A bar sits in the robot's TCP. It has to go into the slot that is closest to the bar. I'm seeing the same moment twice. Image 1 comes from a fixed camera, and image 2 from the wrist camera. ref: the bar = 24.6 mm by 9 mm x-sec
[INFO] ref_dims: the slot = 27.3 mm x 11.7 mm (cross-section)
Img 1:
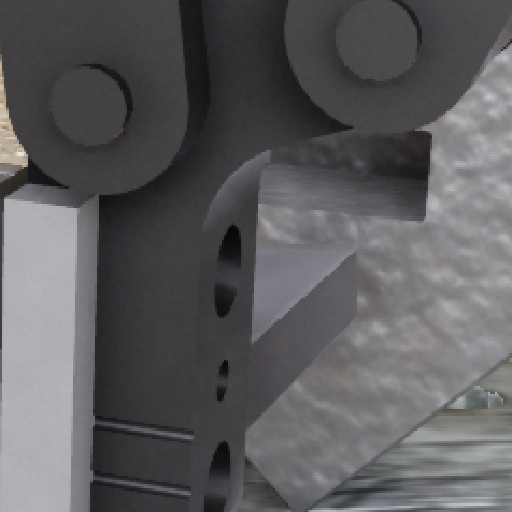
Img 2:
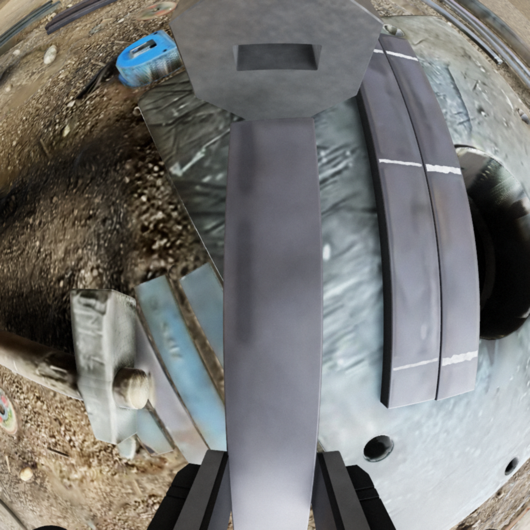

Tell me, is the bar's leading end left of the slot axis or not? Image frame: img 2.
yes

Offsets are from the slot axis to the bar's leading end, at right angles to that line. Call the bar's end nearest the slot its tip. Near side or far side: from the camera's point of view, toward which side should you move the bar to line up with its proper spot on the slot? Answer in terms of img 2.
Near side

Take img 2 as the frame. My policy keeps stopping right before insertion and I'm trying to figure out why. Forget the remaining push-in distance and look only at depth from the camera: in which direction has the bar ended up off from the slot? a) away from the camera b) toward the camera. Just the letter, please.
a

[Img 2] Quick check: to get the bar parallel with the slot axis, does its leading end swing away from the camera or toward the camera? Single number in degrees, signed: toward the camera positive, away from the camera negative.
0

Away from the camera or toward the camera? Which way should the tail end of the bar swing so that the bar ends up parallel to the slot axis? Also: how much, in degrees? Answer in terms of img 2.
0°

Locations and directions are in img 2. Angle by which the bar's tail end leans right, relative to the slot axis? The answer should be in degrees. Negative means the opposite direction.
-1

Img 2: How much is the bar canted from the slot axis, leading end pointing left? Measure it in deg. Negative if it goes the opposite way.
-1

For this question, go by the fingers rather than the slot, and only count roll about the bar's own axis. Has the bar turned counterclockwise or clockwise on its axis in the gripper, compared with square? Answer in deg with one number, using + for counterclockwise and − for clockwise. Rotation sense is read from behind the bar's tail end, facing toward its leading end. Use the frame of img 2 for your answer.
6
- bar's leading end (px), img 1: (257, 278)
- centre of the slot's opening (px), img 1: (323, 165)
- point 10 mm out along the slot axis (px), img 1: (305, 179)
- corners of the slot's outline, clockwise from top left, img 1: (222, 109), (432, 131), (425, 222), (216, 198)
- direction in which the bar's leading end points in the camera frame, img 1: [0.26, -0.23, 0.94]
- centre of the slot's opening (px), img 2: (277, 56)
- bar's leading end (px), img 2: (272, 126)
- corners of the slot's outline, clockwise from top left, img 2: (232, 45), (322, 44), (317, 70), (236, 71)
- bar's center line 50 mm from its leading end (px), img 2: (273, 294)
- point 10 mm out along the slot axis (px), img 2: (278, 75)
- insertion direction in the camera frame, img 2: [-0.02, -0.99, 0.12]
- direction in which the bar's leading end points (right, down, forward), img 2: [0.00, -0.99, 0.11]
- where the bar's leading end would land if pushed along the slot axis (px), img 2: (270, 78)
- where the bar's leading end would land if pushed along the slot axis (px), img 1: (301, 241)

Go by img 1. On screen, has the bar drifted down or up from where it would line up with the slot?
Down
